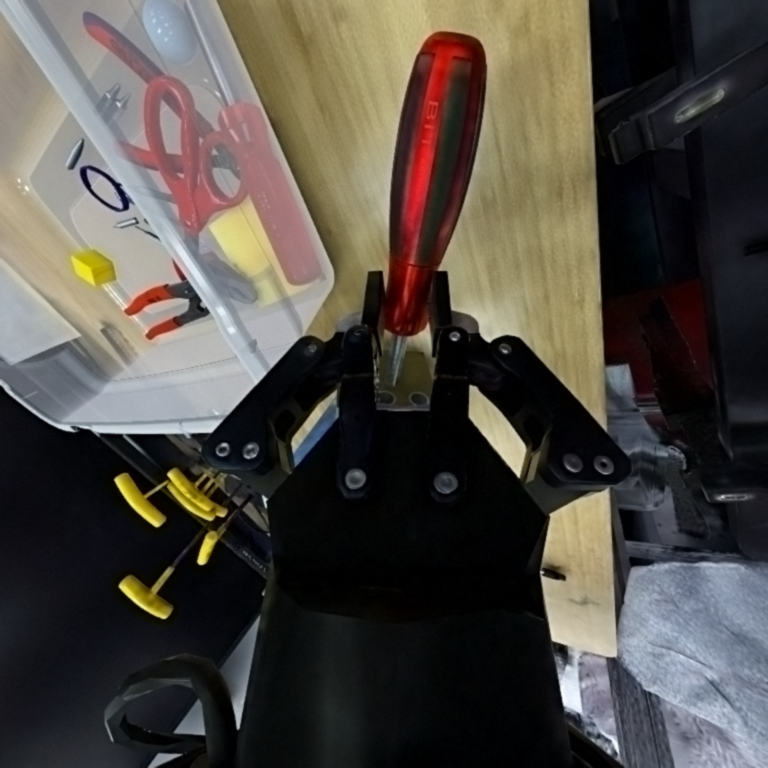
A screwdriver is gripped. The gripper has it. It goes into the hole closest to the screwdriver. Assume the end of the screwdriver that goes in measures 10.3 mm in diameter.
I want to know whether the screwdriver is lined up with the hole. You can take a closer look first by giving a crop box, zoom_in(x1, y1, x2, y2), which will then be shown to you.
zoom_in(340, 330, 440, 430)
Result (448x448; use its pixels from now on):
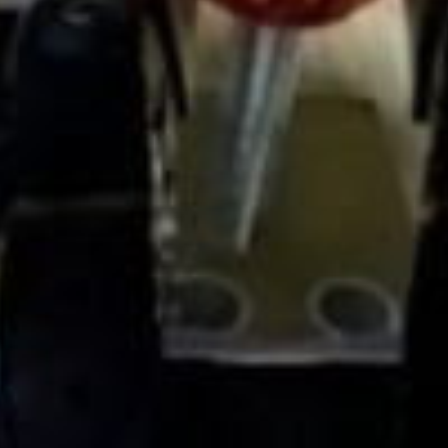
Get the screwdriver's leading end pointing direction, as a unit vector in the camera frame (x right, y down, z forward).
[-0.11, 0.68, 0.72]
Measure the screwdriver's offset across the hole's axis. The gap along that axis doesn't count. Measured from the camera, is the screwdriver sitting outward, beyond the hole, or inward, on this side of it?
Outward
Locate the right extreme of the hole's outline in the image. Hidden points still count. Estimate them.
[242, 313]
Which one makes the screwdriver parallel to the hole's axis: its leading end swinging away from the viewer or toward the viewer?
toward
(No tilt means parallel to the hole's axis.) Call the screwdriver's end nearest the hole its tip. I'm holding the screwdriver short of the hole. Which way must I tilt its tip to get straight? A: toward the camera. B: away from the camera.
A
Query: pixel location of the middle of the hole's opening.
[204, 305]
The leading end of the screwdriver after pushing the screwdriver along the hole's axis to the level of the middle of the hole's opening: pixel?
[219, 280]
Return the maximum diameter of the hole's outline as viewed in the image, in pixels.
76 px
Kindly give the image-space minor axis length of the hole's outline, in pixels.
53 px
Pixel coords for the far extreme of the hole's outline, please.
[210, 279]
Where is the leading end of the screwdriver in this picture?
[229, 232]
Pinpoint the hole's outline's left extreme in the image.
[167, 297]
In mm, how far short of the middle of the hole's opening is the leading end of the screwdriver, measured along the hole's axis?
10.8 mm
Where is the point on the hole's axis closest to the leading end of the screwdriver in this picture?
[214, 257]
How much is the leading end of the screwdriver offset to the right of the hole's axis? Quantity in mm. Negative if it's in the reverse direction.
1.6
